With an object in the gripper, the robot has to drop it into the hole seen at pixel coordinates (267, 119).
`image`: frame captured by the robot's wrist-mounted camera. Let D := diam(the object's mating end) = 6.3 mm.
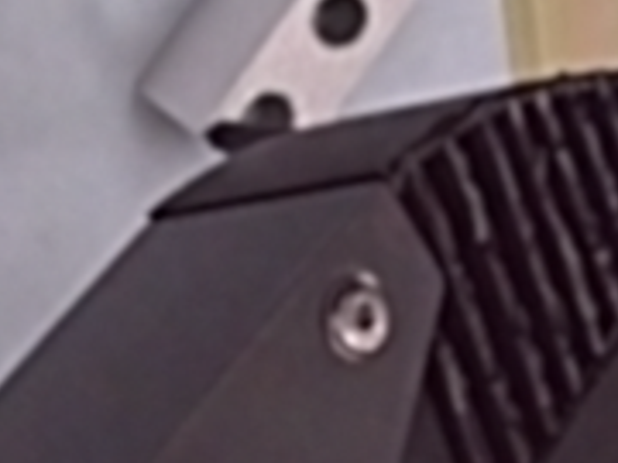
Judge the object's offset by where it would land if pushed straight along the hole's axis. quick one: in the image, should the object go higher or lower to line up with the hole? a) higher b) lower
a
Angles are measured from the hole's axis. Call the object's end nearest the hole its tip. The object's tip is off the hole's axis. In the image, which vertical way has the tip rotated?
Down
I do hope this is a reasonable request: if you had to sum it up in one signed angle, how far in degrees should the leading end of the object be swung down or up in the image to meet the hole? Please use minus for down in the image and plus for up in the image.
+11.8°
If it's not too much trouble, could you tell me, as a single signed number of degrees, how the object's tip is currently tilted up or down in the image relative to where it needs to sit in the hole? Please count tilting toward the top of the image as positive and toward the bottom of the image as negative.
-11.8°
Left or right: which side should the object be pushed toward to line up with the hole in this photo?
right
